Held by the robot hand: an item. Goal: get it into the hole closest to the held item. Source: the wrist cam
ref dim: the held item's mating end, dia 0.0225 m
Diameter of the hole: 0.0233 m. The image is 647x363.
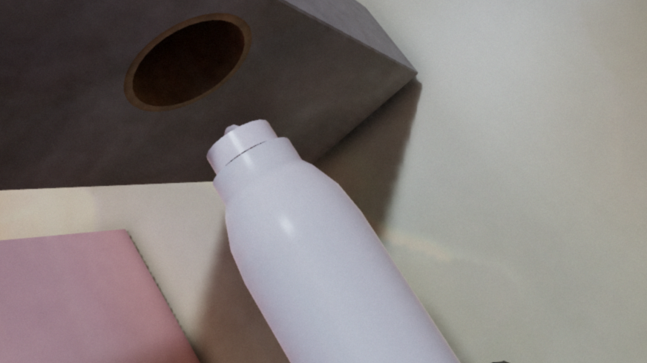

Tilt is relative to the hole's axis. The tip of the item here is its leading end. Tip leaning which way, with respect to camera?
Toward the camera.

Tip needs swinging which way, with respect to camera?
Away from the camera.

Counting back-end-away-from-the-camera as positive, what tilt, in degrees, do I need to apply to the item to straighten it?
-4 degrees
